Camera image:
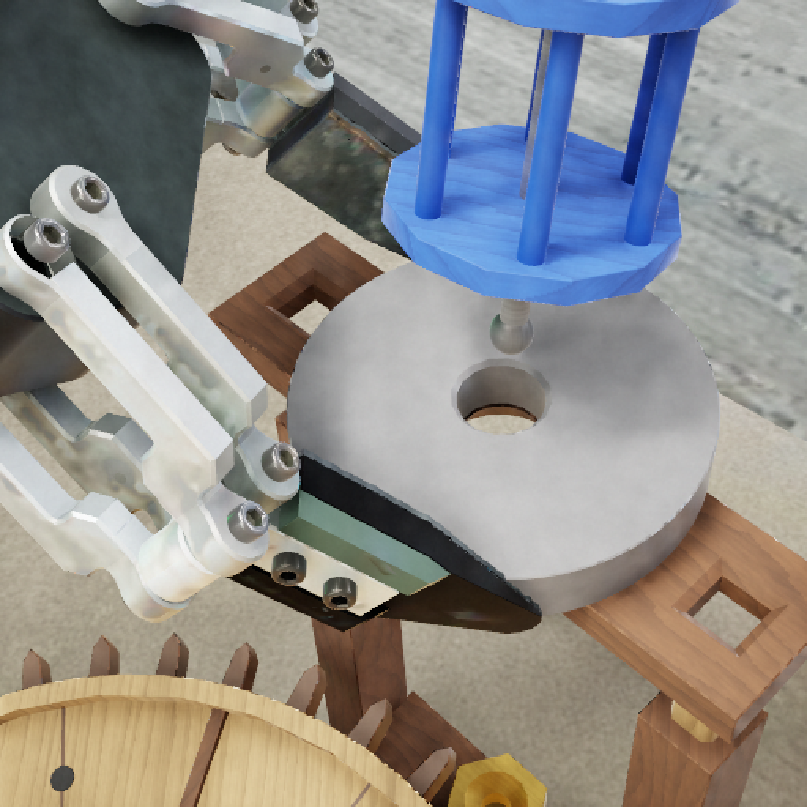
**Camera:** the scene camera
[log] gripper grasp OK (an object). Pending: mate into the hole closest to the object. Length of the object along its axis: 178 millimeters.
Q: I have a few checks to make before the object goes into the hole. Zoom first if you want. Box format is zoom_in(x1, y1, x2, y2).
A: zoom_in(320, 190, 640, 510)
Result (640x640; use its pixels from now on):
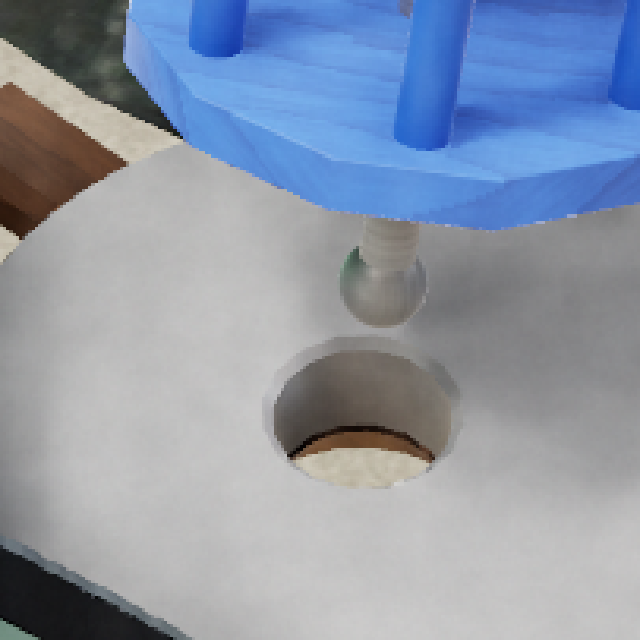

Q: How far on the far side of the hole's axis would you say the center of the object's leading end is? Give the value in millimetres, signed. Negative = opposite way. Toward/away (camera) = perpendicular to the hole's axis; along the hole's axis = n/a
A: 1.2

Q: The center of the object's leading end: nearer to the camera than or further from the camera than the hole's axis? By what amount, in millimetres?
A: 1.2 mm further

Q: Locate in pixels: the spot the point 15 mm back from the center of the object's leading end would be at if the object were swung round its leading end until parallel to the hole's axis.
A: (379, 201)

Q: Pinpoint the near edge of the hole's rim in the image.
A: (361, 485)

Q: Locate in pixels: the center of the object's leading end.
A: (377, 319)

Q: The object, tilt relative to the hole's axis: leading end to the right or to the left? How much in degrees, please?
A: 7 deg left

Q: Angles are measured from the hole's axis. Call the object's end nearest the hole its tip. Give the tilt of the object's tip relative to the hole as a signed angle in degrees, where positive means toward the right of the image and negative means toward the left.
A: -7°

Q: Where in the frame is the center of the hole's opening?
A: (362, 411)

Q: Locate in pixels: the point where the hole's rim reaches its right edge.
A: (457, 413)

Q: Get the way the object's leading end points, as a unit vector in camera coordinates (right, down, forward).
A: [-0.09, 0.78, 0.62]

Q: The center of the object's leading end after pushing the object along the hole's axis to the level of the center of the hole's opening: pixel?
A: (375, 402)

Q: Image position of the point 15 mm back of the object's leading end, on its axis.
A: (399, 180)

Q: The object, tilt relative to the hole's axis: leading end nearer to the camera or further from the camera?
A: nearer
